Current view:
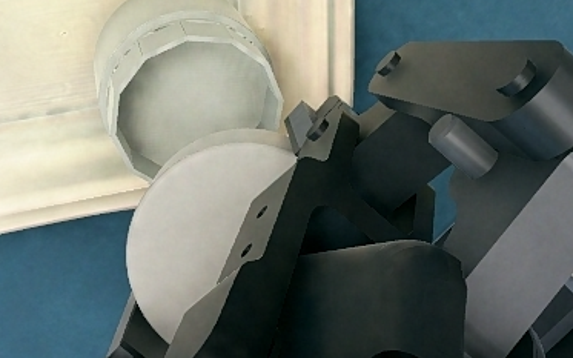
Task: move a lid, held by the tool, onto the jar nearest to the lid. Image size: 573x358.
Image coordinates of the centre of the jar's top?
(198, 118)
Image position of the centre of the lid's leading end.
(248, 235)
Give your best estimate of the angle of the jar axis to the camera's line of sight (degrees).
28
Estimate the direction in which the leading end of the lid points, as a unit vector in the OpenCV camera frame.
[0.06, -0.13, 0.99]
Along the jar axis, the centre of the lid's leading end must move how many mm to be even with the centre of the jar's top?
29 mm
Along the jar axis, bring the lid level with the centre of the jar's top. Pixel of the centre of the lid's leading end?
(223, 174)
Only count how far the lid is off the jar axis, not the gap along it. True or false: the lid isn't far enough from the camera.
False
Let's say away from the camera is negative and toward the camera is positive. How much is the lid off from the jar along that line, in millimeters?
-20 mm
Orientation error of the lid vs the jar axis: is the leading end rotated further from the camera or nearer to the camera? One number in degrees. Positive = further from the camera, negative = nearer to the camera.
20
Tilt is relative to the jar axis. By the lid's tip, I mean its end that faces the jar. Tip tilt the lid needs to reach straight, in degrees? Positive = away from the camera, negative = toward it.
-20°
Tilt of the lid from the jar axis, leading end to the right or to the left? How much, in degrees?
10° right
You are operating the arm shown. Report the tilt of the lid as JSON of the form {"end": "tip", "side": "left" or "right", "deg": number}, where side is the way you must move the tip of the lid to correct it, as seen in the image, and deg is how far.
{"end": "tip", "side": "left", "deg": 10}
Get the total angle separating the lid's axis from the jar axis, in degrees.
22
